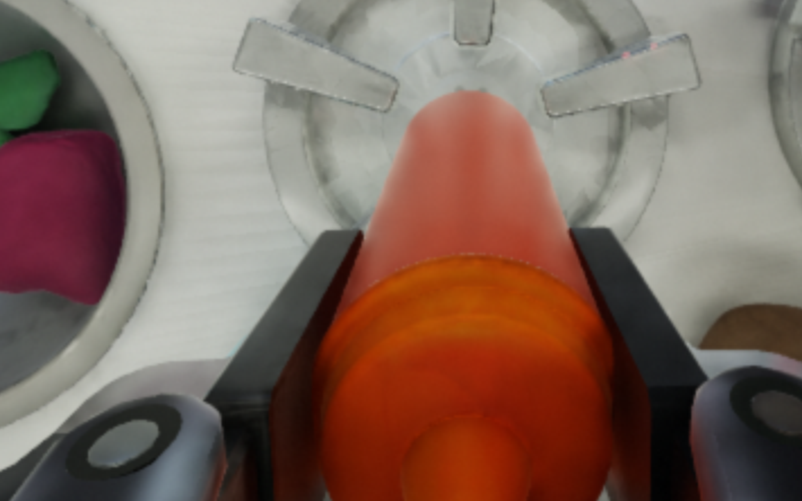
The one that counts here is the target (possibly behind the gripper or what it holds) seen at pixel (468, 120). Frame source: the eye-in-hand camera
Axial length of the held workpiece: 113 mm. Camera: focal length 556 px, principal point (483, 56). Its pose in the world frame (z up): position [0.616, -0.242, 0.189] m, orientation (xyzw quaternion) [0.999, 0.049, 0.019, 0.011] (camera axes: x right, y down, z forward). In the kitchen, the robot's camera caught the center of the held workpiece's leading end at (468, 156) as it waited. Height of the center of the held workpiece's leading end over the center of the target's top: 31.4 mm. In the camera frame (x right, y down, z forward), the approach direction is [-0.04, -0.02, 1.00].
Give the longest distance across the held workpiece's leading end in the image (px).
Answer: 137
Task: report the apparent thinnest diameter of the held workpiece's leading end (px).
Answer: 131
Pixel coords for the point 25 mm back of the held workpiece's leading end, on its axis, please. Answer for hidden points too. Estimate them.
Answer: (468, 192)
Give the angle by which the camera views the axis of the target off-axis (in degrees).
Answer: 8
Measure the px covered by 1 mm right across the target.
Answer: 3.2
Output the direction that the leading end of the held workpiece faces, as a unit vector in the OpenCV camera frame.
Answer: [-0.02, -0.13, 0.99]
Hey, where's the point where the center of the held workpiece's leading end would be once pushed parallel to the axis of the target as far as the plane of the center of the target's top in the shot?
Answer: (467, 136)
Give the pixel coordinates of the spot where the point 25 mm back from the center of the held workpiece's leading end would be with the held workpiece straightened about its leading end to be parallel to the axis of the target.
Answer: (469, 179)
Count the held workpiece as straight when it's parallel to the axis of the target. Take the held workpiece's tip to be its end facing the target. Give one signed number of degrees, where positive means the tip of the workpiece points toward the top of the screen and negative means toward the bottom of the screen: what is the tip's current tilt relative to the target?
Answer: 6
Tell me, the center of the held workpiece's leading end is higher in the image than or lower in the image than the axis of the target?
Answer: Lower
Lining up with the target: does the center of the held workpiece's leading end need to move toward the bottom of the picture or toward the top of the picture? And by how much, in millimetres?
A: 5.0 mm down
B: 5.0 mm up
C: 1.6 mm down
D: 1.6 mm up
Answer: B
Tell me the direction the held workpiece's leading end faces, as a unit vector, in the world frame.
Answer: [0.00, 0.11, -0.99]
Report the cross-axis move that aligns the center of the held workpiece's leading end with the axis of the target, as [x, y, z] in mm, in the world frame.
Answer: [-0.3, 5.0, 0.0]
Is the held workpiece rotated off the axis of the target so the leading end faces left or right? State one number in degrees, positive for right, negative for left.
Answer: 1
